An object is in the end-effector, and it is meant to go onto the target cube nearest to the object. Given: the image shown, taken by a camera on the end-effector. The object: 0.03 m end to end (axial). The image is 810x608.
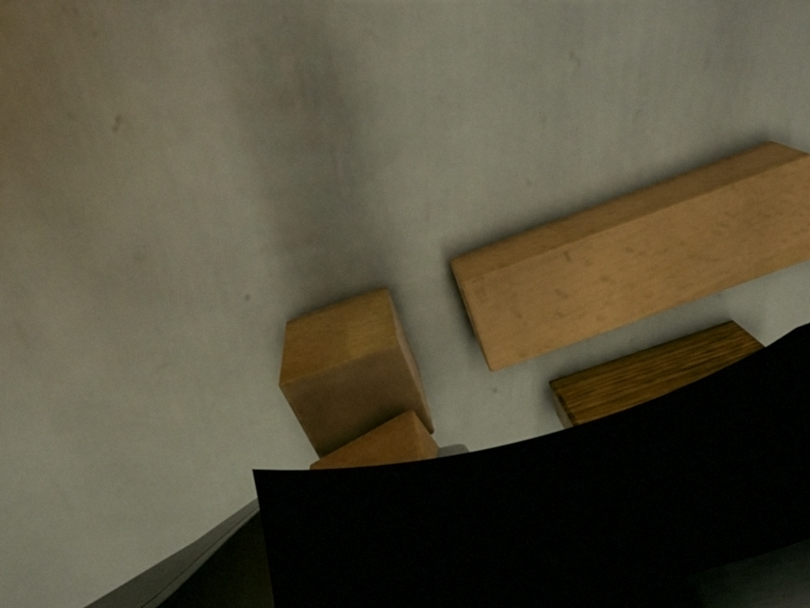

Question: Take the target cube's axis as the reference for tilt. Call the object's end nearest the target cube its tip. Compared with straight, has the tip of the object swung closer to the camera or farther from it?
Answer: farther

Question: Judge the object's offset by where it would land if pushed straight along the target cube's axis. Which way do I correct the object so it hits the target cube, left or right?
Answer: left

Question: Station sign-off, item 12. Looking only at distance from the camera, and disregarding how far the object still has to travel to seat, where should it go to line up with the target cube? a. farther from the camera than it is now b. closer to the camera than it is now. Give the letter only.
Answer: b

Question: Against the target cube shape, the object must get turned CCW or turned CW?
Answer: CW

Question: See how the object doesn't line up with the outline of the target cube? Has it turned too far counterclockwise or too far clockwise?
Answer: counterclockwise
